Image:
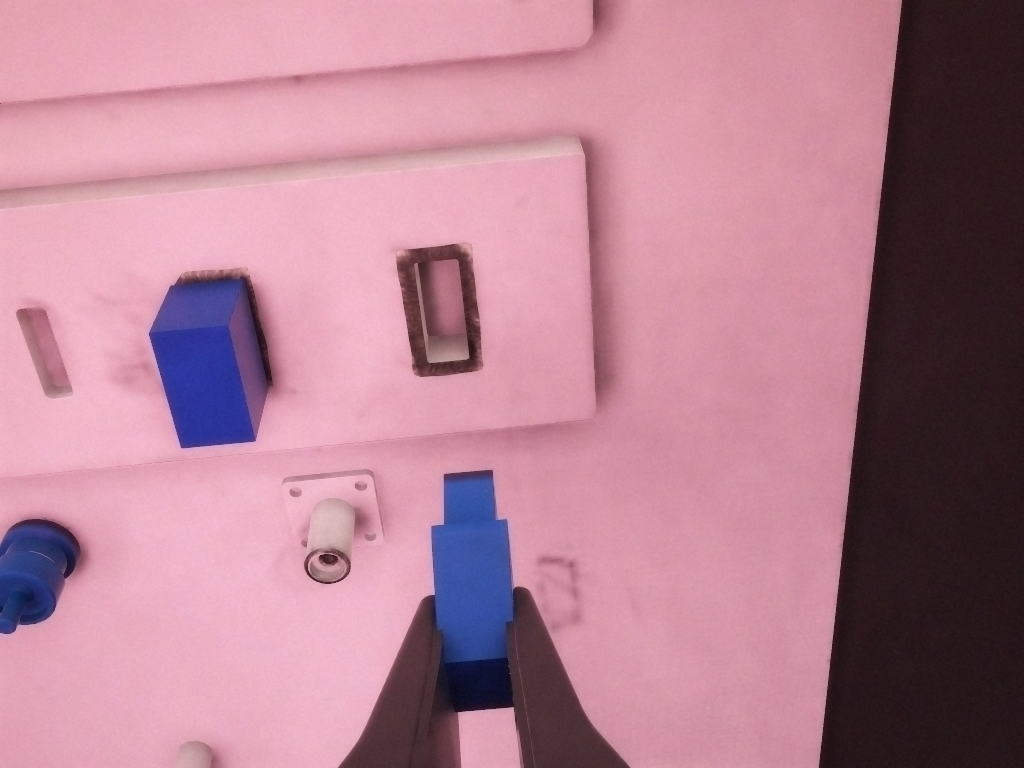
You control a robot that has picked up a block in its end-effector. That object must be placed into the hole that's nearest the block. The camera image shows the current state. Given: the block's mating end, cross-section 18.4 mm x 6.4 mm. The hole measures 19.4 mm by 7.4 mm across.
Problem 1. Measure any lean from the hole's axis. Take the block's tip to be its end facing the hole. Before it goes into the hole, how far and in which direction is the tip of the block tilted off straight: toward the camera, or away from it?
7.4° toward the camera
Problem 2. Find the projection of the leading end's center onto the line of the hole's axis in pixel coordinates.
(445, 469)
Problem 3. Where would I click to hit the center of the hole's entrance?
(442, 313)
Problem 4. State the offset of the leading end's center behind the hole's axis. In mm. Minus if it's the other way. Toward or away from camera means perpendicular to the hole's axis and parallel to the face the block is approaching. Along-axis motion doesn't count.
8.7
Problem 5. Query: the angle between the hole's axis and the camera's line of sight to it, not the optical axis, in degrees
27.8 deg
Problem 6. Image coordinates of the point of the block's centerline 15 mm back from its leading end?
(477, 607)
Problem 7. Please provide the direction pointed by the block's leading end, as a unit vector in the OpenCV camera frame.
[-0.06, -0.63, 0.78]
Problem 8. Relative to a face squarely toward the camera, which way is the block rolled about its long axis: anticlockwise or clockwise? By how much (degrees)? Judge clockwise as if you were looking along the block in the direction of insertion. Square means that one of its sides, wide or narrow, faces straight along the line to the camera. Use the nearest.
anticlockwise, 3.4 deg
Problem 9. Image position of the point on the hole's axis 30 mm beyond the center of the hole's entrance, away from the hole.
(444, 412)
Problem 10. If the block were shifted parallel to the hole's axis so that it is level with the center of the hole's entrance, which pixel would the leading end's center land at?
(465, 358)
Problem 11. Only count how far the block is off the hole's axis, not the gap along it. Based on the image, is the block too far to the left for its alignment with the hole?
No
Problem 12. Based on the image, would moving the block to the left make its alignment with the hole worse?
No
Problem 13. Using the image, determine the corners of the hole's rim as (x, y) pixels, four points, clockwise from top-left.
(412, 262), (458, 258), (470, 361), (427, 365)
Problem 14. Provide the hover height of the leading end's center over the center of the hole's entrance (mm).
43.9 mm
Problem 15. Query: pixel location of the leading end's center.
(474, 520)
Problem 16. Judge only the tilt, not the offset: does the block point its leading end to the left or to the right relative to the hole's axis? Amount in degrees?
right, 0.4 deg
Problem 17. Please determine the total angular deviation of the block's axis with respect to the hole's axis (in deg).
7.4 deg
